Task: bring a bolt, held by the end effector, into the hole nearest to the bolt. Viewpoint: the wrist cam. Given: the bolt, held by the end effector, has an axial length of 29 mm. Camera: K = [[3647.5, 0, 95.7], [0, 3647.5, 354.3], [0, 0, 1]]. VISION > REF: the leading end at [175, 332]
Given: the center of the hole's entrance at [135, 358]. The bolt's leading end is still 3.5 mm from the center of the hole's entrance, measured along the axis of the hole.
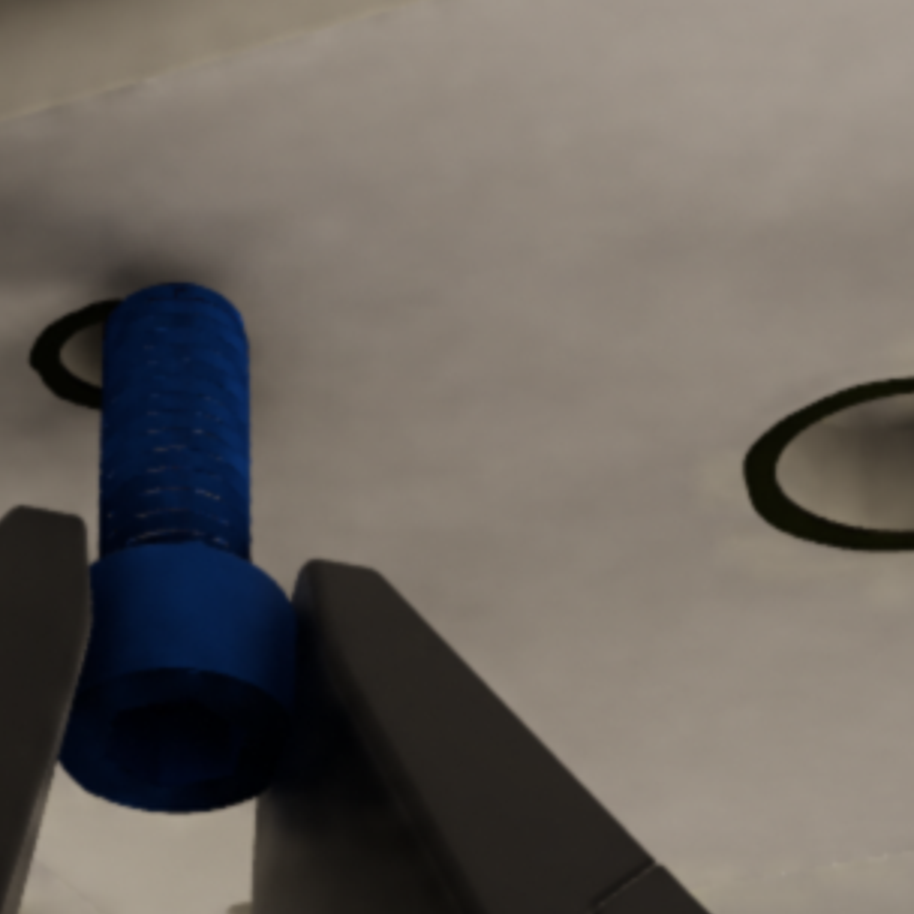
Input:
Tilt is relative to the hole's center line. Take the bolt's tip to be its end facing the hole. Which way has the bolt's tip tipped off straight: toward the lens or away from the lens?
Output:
Away from the lens, by 10.8°.

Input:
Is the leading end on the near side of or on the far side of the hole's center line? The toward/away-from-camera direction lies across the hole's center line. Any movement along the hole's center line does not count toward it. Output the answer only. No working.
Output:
Near side

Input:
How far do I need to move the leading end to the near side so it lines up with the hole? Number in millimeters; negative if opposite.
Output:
-8
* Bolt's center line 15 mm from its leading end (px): [175, 537]
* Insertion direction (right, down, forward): [0.02, -0.85, 0.53]
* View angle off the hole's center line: 58.1 degrees
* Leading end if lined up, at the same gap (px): [134, 409]
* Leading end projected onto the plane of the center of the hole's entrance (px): [176, 280]
